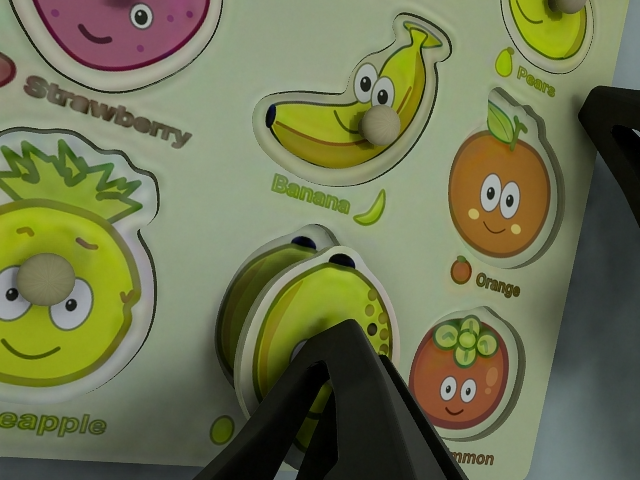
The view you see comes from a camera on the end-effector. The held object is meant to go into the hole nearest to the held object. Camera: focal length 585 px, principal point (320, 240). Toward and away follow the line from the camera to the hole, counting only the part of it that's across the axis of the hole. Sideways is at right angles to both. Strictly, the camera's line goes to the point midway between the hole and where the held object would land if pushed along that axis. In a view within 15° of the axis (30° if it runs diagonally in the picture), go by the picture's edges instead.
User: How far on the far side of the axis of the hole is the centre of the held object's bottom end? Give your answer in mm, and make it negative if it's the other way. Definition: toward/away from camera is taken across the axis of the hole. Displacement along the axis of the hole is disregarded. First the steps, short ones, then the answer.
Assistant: Leading end at (319, 356), hole at (297, 323)
Gap along the axis ≈ 19.0 mm
Pushed straight in, it lands at (287, 341)
Its miss has a component of 1.8 px nearer to the camera
Scale that way ≈ 2.98 px/mm
Offset = 1.8 / 2.98 = 0.6 mm
Answer: -0.6

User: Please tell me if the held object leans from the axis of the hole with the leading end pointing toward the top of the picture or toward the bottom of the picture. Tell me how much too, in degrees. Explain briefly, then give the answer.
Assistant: Leading end at (319, 356)
10 mm back along its center line: (341, 362)
If it were straight, that would be at (339, 365)
The difference has a component of 3.9 px toward the top of the picture
At about 4.08 px/mm, that's 3.9 / 4.08 = 1.0 mm
Its back end leans asin(1.0 / 10) = 6° that way, so its leading end points toward the bottom of the picture
Answer: 6° down

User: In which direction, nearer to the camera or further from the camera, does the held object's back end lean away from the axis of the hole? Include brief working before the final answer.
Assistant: If it were straight, the held object would be seen about 33° from end-on
It's seen about 34° from end-on
Its back end leans 34 - 33 = 1° further from the camera, so its leading end points nearer to the camera
Answer: Further

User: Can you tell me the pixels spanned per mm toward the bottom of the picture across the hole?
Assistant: 3.4

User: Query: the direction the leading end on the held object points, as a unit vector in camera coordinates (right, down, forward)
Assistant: [-0.55, 0.02, 0.84]

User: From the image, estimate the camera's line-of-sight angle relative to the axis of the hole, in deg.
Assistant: 29
